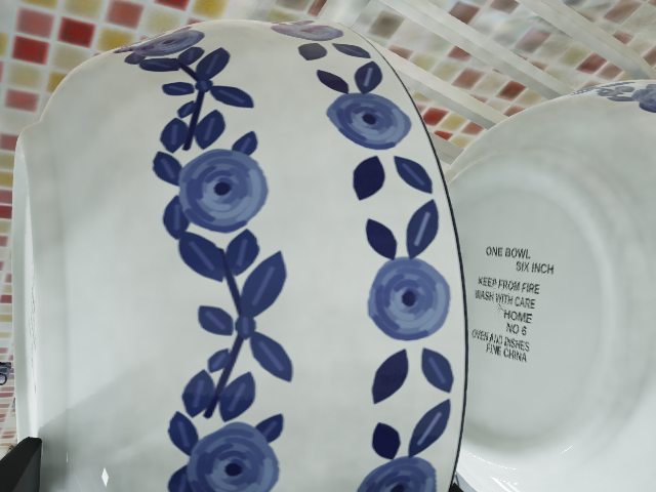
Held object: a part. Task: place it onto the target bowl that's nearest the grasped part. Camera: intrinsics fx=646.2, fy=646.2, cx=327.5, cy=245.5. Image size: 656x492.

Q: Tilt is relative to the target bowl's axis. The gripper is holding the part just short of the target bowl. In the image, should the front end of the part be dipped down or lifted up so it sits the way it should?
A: down
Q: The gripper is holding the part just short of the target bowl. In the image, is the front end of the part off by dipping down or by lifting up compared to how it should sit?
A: up
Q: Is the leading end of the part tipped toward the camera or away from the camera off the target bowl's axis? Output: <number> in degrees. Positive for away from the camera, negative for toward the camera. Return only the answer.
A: -1
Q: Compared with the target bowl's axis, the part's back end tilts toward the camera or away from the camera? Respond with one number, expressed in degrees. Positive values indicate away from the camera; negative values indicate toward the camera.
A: 1
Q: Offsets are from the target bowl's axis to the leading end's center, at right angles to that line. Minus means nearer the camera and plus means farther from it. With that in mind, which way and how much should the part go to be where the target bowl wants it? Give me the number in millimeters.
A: -26 mm
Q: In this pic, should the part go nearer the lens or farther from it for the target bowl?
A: Nearer
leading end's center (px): x=289, y=306
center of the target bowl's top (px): x=492, y=307
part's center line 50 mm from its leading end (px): x=105, y=319
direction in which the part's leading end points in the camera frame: [0.88, -0.02, 0.48]
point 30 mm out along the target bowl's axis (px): x=408, y=303
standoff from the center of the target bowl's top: 52 mm
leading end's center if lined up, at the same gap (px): x=337, y=299
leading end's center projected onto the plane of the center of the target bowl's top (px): x=433, y=312
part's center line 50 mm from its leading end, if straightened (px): x=106, y=298
